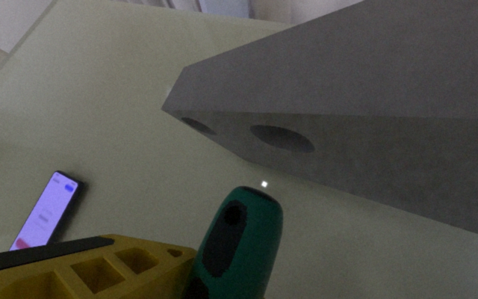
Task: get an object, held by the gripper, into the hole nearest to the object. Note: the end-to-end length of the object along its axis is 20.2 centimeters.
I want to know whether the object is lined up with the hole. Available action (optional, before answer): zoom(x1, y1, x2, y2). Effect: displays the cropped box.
zoom(140, 59, 380, 299)
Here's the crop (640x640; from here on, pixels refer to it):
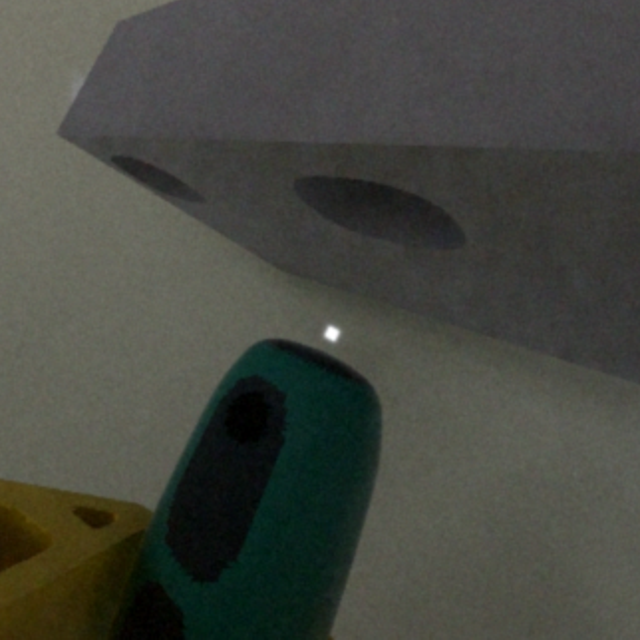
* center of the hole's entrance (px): (373, 215)
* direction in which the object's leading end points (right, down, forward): [0.40, -0.90, 0.20]
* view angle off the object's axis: 89°
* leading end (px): (322, 350)

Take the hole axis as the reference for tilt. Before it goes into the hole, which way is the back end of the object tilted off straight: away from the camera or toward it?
The back end is tilted 2° toward the camera.

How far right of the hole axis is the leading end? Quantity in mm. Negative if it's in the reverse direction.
0
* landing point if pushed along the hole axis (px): (377, 210)
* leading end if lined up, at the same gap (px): (320, 349)

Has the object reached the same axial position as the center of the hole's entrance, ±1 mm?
no

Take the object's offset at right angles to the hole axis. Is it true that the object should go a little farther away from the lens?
Yes

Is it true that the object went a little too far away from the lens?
No
